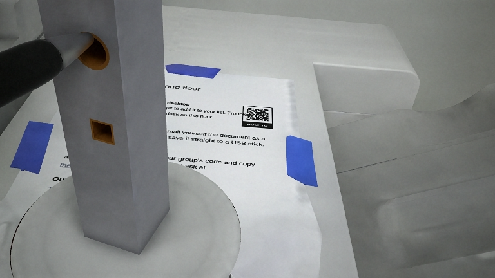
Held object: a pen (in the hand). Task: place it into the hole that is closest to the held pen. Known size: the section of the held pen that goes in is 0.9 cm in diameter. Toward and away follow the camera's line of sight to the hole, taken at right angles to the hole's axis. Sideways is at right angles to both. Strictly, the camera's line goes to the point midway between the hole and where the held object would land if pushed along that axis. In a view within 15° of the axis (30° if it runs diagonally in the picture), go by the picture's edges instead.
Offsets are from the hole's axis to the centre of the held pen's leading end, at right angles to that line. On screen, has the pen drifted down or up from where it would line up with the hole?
Up

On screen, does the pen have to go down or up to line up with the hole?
Down

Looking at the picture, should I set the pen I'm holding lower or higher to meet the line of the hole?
lower

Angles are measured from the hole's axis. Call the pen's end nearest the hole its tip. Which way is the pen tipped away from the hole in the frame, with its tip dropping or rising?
dropping

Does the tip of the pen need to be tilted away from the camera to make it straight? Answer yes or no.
no

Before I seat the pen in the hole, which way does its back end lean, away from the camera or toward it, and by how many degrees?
Toward the camera, by 4 degrees.

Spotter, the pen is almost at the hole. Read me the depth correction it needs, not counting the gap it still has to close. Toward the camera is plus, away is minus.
-2.7 mm
